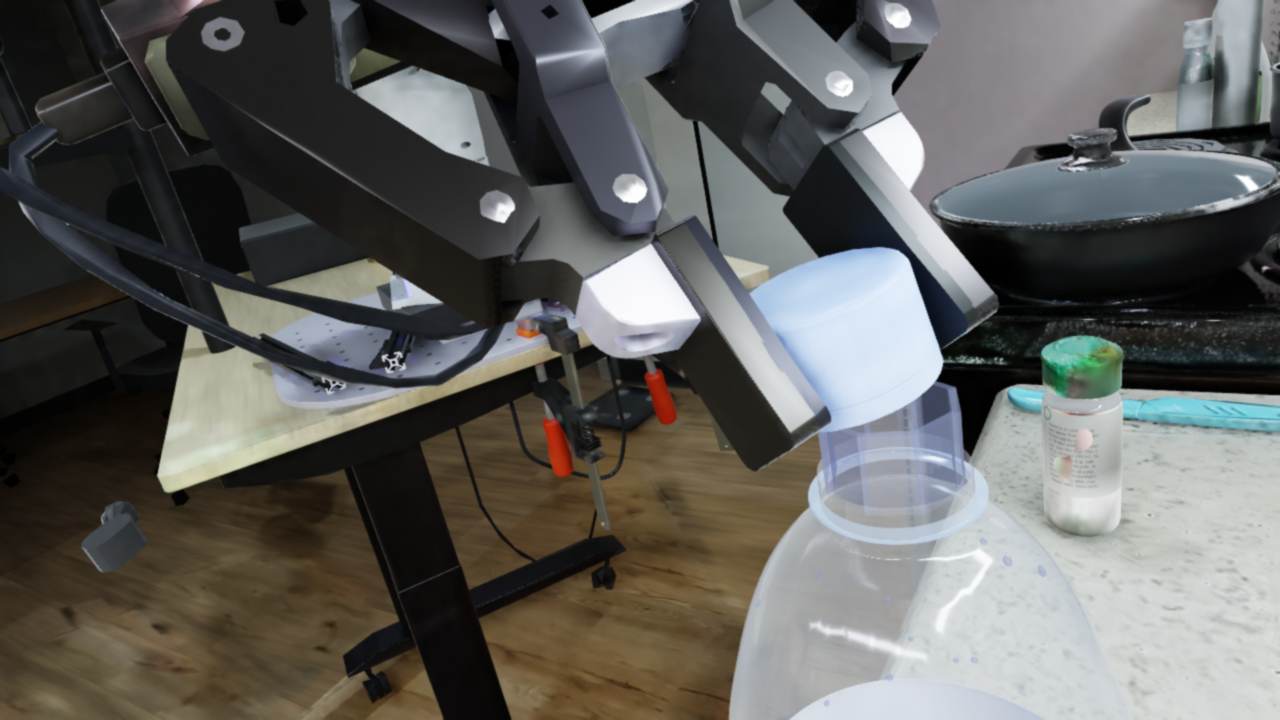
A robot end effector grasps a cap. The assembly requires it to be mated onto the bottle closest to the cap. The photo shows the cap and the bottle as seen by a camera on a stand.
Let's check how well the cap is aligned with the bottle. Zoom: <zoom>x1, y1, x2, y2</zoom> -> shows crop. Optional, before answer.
<zoom>690, 70, 1110, 490</zoom>
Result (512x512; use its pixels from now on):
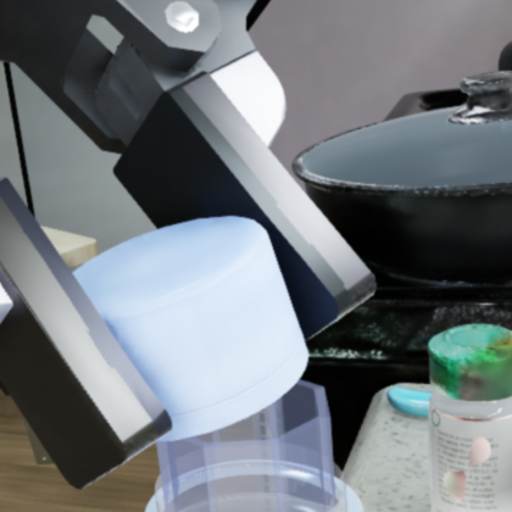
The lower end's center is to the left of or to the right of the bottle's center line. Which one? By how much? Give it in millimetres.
Left, 5 mm
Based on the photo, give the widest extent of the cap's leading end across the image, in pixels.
225 px
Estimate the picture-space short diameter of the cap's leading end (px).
95 px
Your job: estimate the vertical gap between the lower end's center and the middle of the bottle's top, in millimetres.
6 mm
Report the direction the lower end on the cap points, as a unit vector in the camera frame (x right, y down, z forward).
[0.39, 0.86, 0.31]
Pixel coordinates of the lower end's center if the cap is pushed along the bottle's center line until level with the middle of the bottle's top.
[200, 419]
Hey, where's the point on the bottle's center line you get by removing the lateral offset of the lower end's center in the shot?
[235, 370]
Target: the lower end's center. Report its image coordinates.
[196, 382]
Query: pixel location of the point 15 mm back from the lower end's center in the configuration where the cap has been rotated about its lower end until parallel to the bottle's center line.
[184, 279]
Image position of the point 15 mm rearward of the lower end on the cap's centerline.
[160, 286]
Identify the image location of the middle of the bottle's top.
[239, 406]
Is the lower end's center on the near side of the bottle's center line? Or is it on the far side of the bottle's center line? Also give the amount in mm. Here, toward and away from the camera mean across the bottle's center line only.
Near side, 3 mm
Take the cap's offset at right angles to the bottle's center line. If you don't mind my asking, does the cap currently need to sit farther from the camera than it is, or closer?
farther
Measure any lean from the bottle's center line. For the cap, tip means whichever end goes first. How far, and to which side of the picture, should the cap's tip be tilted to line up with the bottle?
12° to the left
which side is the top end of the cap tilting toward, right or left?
left
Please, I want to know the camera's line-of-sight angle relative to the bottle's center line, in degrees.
64°
